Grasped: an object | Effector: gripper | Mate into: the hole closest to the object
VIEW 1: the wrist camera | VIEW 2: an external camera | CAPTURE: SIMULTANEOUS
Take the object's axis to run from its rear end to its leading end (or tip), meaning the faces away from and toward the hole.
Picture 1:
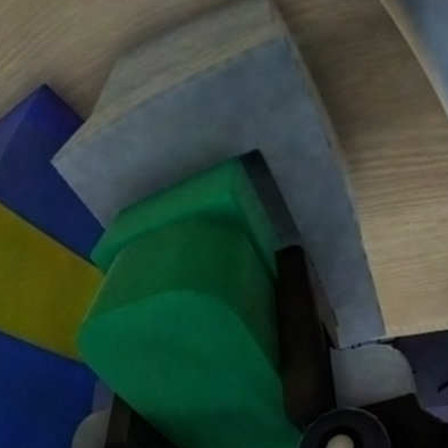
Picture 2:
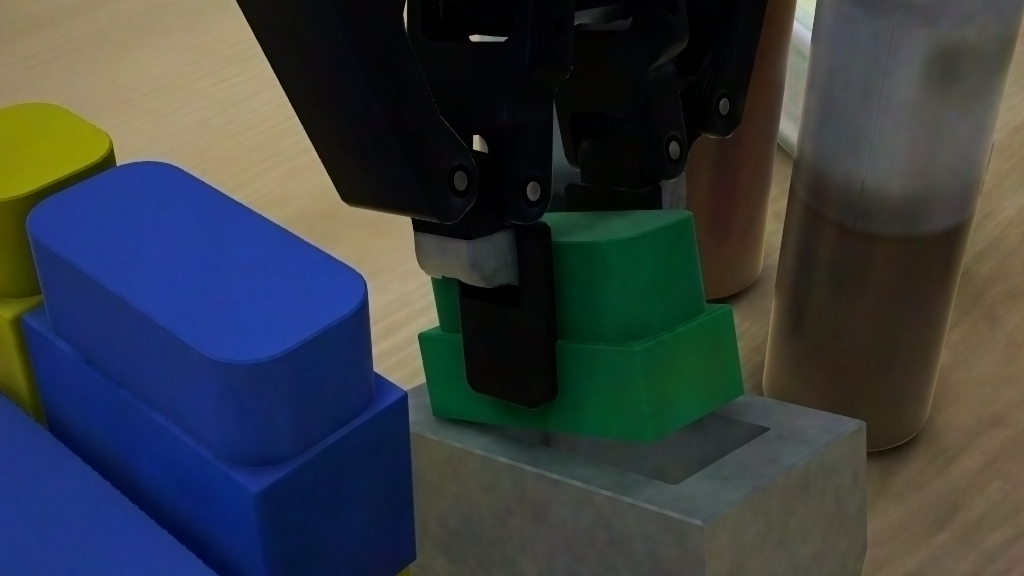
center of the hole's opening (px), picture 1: [250, 275]
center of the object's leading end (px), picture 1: [235, 288]
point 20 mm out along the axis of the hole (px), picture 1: [252, 336]
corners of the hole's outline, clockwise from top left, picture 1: [128, 207], [258, 147], [339, 326], [244, 353]
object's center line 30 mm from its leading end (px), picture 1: [227, 384]
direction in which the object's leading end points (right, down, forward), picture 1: [0.07, -0.60, 0.80]
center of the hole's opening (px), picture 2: [601, 421]
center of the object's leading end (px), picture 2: [582, 405]
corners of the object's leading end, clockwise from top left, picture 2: [431, 416], [527, 374], [746, 393], [651, 443]
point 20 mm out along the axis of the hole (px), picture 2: [595, 333]
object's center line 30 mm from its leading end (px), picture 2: [559, 268]
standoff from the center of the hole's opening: 4.7 mm
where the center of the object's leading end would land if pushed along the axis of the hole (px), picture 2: [584, 425]
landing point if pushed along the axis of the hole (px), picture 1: [235, 275]
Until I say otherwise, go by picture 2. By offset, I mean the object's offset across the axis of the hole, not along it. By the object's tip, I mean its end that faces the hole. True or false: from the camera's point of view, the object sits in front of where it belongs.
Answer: True
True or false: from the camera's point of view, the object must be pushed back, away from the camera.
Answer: True
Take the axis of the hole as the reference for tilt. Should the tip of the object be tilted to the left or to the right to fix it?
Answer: The tip should be tilted to the left.
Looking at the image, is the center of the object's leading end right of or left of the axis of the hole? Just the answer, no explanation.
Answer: left
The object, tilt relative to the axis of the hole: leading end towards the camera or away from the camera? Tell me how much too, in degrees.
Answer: towards, 6°
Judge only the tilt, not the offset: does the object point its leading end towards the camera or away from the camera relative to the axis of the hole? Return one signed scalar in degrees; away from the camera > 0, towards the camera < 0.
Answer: -6
